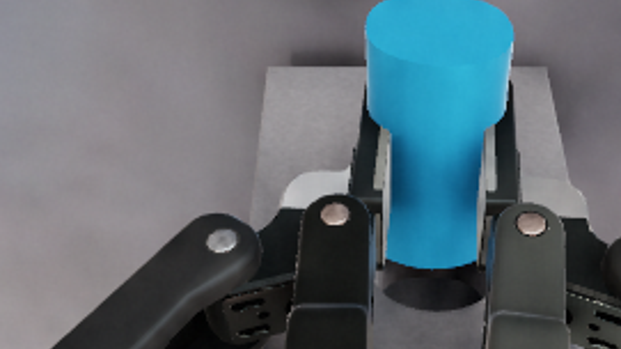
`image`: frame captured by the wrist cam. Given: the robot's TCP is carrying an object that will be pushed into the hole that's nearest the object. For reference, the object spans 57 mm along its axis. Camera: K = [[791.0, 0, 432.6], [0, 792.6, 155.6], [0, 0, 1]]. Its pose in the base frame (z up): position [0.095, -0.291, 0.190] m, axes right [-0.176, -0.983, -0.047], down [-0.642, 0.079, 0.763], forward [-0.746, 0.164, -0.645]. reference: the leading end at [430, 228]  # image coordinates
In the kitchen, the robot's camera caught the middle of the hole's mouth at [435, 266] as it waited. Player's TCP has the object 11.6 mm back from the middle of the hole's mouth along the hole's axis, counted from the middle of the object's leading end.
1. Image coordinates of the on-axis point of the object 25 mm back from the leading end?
[437, 152]
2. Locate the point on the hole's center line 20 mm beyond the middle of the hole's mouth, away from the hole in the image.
[440, 219]
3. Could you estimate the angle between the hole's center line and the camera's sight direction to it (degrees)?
32
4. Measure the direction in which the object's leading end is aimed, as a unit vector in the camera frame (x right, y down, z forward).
[-0.06, 0.72, 0.69]
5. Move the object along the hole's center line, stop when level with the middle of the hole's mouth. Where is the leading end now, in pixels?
[428, 255]
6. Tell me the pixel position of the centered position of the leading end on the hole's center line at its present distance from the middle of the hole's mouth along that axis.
[438, 240]
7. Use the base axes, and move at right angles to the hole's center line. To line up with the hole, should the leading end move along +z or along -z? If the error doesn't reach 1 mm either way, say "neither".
+z
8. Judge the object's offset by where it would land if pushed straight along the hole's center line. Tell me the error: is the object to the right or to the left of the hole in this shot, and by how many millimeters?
To the left, 2 millimeters
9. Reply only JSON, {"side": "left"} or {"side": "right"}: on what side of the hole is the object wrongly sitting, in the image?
{"side": "left"}
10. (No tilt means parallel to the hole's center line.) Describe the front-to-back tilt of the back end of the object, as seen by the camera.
Leaning away from the camera
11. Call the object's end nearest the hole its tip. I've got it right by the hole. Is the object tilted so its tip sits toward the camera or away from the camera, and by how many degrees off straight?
Tip toward the camera, 6°
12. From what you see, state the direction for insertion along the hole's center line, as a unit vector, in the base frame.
[-0.97, 0.23, 0.00]
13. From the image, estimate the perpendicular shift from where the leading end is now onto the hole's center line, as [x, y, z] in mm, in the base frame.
[-0.4, -1.8, 3.2]
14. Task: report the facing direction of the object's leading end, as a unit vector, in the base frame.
[-0.97, 0.23, 0.11]
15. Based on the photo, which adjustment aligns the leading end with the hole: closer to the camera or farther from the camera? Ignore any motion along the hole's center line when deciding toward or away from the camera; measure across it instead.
Closer
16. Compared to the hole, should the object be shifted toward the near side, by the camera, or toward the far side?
Toward the near side, 3 mm.
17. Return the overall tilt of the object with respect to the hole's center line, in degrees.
6
